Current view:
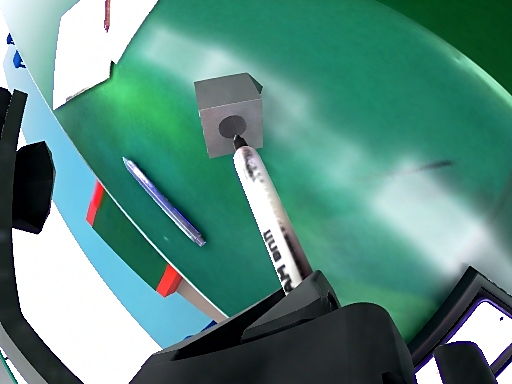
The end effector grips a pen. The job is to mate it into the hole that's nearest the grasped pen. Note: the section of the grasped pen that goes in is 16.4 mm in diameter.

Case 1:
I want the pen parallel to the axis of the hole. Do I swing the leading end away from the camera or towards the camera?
Away
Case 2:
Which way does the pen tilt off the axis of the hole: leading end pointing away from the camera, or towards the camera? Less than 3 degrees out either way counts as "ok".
Towards
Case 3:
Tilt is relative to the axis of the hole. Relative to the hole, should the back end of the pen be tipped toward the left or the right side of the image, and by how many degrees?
Toward the left side, 3 degrees
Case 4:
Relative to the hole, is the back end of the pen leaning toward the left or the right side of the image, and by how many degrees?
Toward the right side, 3 degrees
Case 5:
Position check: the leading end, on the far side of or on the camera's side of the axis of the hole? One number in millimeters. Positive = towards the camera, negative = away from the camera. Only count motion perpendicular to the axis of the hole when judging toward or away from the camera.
-2.5
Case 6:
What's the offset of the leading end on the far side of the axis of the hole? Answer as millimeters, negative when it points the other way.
2.5
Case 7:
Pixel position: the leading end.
(236, 135)
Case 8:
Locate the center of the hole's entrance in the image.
(232, 127)
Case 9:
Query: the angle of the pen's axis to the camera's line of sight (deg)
46
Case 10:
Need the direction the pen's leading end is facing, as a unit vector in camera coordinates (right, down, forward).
[-0.33, -0.79, 0.51]
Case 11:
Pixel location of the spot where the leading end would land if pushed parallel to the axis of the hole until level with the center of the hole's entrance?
(234, 129)
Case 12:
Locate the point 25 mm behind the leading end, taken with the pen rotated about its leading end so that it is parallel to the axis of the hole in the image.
(244, 160)
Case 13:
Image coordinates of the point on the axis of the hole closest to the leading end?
(234, 133)
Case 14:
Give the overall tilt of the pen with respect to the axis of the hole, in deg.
7
